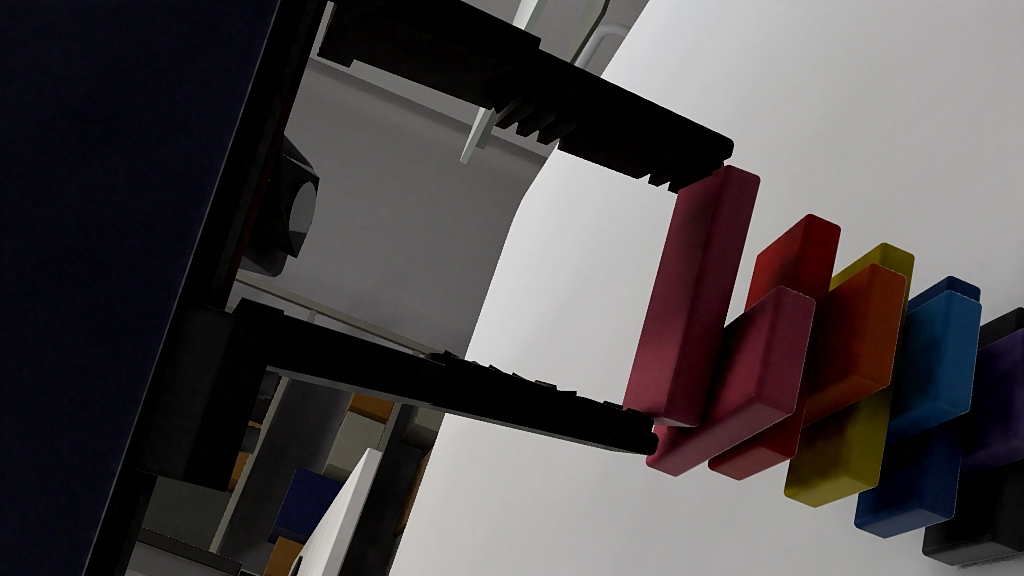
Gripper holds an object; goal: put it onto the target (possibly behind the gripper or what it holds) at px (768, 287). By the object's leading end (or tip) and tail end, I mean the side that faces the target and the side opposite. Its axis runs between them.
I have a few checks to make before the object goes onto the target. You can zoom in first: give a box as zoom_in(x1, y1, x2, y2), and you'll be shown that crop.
zoom_in(550, 180, 910, 540)
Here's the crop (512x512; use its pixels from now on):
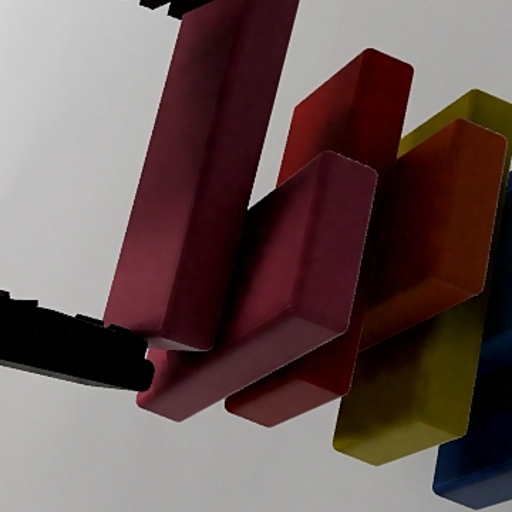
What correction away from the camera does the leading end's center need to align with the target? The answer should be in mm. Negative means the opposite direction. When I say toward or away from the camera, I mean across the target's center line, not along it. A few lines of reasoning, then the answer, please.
Leading end at (222, 177), target at (310, 153)
Gap along the axis ≈ 9.7 mm
Pushed straight on, it lands at (295, 207)
Its miss has a component of 7.8 px towards the camera
Scale that way ≈ 2.77 px/mm
Offset = 7.8 / 2.77 = 2.8 mm
Answer: 2.8
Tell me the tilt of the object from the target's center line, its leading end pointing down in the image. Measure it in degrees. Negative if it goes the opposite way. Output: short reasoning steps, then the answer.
Leading end at (222, 177)
10 mm back along its center line: (147, 151)
If it were straight, that would be at (147, 146)
The difference has a component of 4.6 px down in the image
At about 8.47 px/mm, that's 4.6 / 8.47 = 0.5 mm
Its tail end leans asin(0.5 / 10) = 3° that way, so its leading end points up in the image
Answer: -3
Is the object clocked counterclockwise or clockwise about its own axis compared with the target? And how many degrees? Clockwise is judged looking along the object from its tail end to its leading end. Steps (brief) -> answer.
Across its leading end, its midline runs from (178, 351) to (265, 9)
Matched to the target, that would run from (198, 347) to (245, 22)
So it's rolled about 14° clockwise
Answer: 14° clockwise
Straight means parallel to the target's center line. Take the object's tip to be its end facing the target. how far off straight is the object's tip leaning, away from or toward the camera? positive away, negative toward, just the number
+6°
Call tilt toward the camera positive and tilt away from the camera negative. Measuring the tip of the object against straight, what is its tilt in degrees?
-6°
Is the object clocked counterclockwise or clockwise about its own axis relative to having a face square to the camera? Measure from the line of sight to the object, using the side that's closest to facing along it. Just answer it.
Counterclockwise
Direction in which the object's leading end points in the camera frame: [0.92, 0.31, 0.22]
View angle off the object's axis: 67°
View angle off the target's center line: 71°
